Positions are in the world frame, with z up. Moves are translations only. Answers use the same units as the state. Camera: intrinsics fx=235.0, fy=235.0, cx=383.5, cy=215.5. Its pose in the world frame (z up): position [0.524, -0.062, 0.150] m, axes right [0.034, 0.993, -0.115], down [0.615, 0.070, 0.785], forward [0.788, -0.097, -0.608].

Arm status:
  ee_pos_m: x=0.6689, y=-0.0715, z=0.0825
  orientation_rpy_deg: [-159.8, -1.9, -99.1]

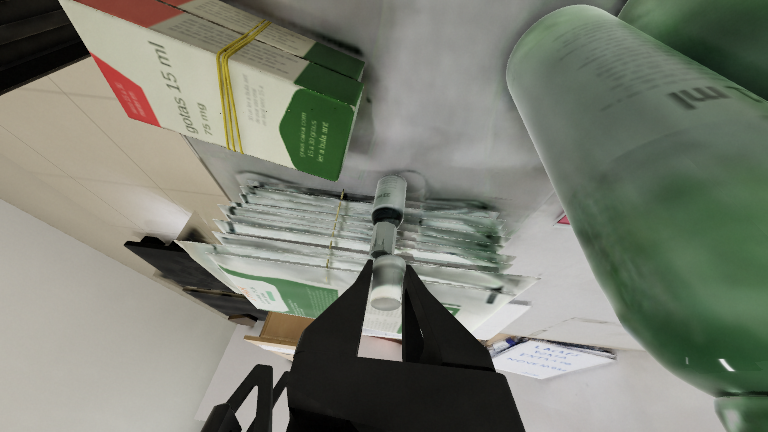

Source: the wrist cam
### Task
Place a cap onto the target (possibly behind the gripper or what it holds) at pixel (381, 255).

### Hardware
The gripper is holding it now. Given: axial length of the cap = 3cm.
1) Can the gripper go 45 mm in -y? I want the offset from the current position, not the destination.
x=0.0000, y=-0.0450, z=0.0000
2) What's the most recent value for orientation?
[-159.8, -1.9, -99.1]
